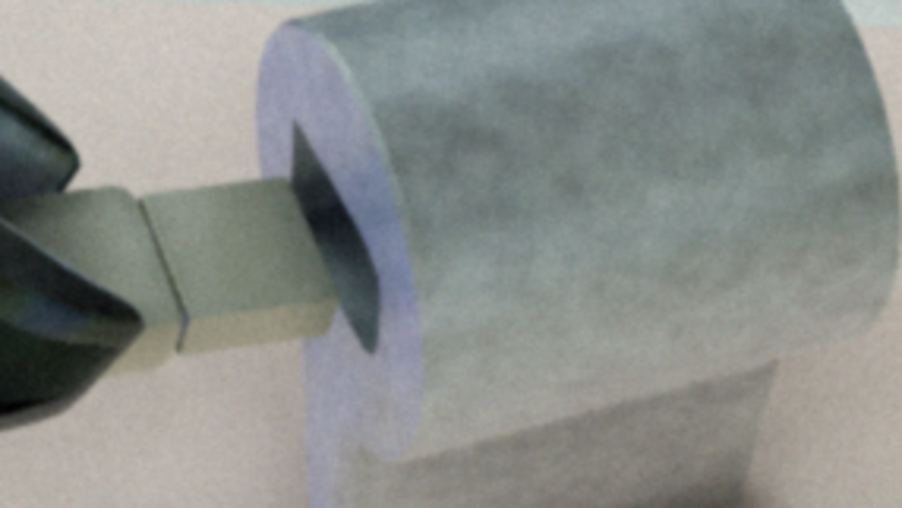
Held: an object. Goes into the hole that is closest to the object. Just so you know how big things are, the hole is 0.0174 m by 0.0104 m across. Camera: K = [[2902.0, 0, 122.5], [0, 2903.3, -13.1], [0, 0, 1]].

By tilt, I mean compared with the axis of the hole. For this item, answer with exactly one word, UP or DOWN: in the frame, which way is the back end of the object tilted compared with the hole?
UP
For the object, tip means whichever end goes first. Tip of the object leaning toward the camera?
No
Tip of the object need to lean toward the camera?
Yes
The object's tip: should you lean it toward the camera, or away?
toward
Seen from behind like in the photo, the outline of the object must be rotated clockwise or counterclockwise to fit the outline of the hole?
counterclockwise
